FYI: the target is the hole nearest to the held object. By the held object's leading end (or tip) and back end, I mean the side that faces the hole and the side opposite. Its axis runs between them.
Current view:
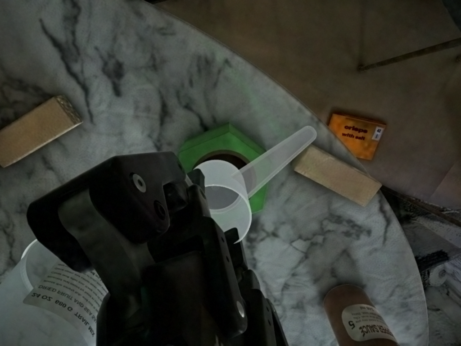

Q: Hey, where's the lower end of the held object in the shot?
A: (215, 186)

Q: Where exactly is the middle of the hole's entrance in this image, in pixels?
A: (222, 182)

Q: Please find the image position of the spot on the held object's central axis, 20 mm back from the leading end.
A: (214, 198)

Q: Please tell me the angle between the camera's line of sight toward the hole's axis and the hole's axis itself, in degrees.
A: 24

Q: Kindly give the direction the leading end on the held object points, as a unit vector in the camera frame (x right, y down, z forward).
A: [-0.03, -0.37, 0.93]

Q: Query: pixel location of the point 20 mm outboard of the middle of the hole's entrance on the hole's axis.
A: (222, 193)

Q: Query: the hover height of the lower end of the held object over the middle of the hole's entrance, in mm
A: 3.3

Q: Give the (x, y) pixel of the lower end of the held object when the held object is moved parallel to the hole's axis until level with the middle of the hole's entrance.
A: (215, 184)

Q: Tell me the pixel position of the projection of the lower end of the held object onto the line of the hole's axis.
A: (222, 184)

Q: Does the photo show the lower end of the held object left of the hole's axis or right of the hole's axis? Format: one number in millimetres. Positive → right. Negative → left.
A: -5.4

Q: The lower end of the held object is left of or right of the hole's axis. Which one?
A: left
